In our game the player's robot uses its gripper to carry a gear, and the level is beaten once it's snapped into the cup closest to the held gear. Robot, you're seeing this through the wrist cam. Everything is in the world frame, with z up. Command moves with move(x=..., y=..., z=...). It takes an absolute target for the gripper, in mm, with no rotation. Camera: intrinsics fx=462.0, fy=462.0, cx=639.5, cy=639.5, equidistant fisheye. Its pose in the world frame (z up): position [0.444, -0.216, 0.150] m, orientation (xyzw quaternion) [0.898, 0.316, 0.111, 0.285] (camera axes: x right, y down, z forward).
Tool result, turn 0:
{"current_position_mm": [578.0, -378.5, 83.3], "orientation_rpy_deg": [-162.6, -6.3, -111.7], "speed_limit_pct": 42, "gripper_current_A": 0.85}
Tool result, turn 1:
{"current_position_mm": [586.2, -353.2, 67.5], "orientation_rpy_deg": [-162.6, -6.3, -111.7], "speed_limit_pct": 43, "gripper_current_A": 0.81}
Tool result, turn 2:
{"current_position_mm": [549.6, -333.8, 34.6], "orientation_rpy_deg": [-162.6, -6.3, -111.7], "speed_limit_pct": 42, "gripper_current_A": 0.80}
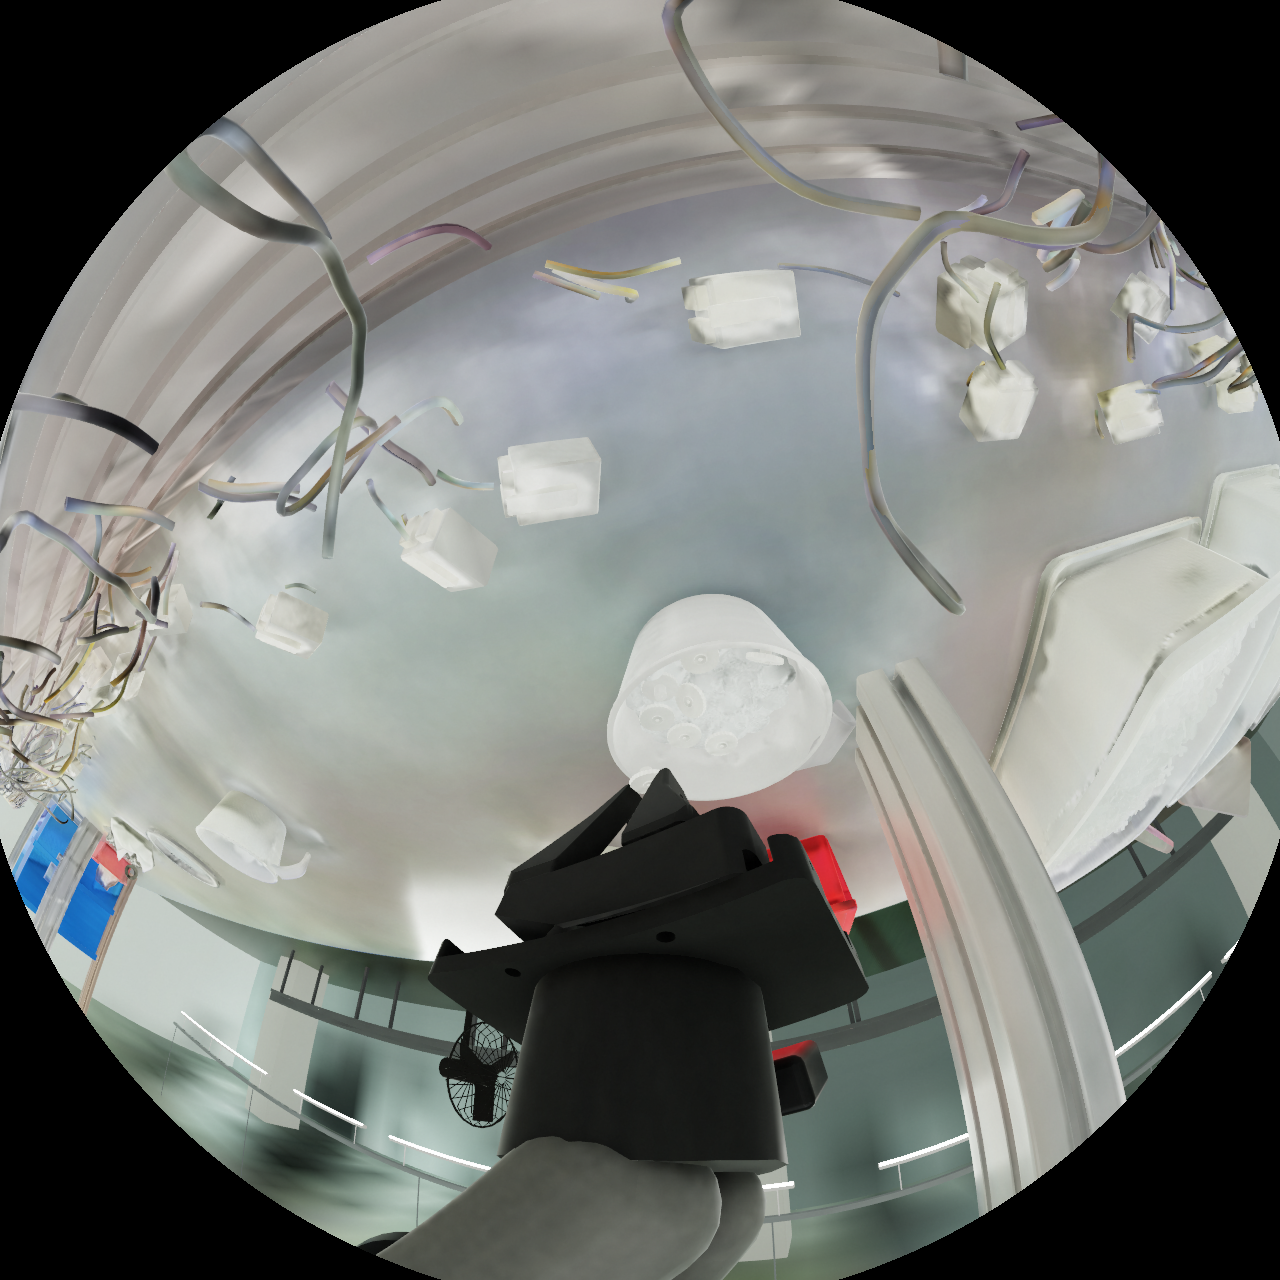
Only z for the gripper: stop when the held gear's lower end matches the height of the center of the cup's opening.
move(x=549.6, y=-333.8, z=31.0)
